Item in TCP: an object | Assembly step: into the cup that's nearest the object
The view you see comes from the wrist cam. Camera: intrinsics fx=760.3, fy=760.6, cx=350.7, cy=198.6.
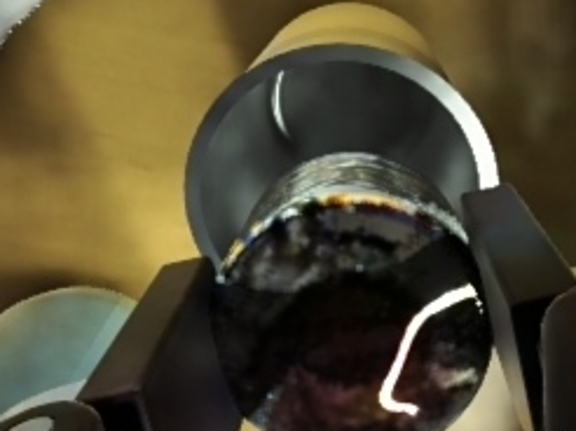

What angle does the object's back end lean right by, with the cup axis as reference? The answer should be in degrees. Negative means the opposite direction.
0

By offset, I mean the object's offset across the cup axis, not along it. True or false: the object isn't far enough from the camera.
False

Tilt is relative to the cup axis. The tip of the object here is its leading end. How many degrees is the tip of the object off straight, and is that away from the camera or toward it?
6°, away from the camera

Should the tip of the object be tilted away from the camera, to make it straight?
No

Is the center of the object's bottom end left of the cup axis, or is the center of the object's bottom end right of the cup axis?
right

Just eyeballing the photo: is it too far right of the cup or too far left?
It's too far right.

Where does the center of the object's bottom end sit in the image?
(352, 263)

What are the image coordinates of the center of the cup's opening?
(340, 199)

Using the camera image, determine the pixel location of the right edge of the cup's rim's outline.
(480, 207)

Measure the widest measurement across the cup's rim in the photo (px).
280 px

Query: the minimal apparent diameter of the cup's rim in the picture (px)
259 px

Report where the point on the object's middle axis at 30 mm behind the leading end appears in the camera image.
(352, 341)

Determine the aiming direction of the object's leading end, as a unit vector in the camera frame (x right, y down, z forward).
[0.00, -0.25, 0.97]

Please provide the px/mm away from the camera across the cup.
5.1

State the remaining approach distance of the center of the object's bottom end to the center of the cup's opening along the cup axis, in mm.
16.9 mm

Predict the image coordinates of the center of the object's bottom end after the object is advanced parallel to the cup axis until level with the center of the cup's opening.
(354, 223)

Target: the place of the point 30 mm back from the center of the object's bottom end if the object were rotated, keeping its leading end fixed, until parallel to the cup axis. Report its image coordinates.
(349, 364)
